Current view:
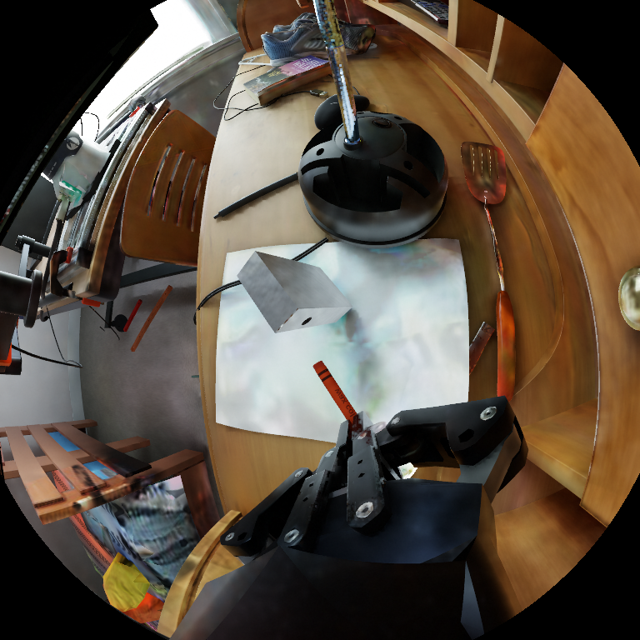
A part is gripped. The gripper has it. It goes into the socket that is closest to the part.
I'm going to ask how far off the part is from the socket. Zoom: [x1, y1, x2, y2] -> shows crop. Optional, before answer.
[220, 280, 350, 410]
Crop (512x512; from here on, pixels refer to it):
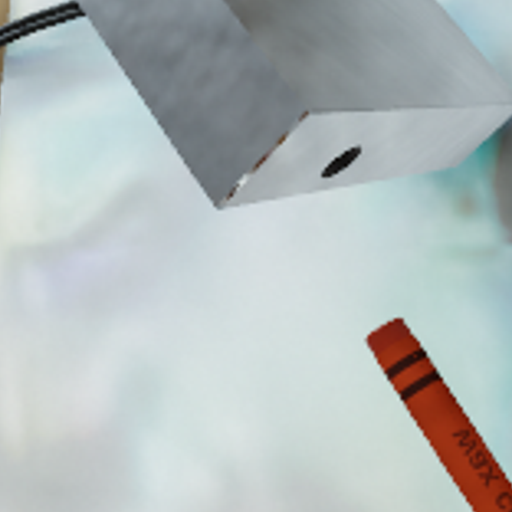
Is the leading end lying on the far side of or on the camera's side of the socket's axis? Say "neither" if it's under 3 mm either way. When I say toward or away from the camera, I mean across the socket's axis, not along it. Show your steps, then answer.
Leading end at (382, 328), socket at (341, 162)
Gap along the axis ≈ 31.1 mm
Pushed straight in, it lands at (280, 189)
Its miss has a component of 14.9 px towards the camera
Scale that way ≈ 1.55 px/mm
Offset = 14.9 / 1.55 = 9.6 mm
So: Camera's side
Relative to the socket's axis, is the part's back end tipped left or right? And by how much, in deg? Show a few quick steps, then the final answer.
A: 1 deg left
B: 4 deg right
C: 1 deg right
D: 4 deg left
Leading end at (382, 328)
30 mm back along its center line: (476, 474)
If it were straight, that would be at (487, 466)
The difference has a component of 12.6 px left
At about 5.9 px/mm, that's 12.6 / 5.9 = 2.1 mm
Its back end leans asin(2.1 / 30) = 4° that way, so its leading end points right
So: D
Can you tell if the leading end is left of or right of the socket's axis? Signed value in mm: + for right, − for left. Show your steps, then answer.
Leading end at (382, 328), socket at (341, 162)
Gap along the axis ≈ 31.1 mm
Pushed straight in, it lands at (280, 189)
Its miss has a component of 65.3 px left
Scale that way ≈ 5.4 px/mm
Offset = 65.3 / 5.4 = 12.1 mm
So: -12.1
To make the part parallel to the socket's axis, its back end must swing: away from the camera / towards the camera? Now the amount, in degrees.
Away, 3 deg
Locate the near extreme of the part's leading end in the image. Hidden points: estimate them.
(379, 325)
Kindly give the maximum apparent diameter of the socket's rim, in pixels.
50 px
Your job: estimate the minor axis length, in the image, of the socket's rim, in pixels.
14 px
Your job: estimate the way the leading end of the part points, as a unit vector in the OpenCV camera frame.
[-0.53, -0.79, 0.31]
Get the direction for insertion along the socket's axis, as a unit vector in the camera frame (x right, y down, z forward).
[-0.59, -0.76, 0.25]
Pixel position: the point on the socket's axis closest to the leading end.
(440, 292)
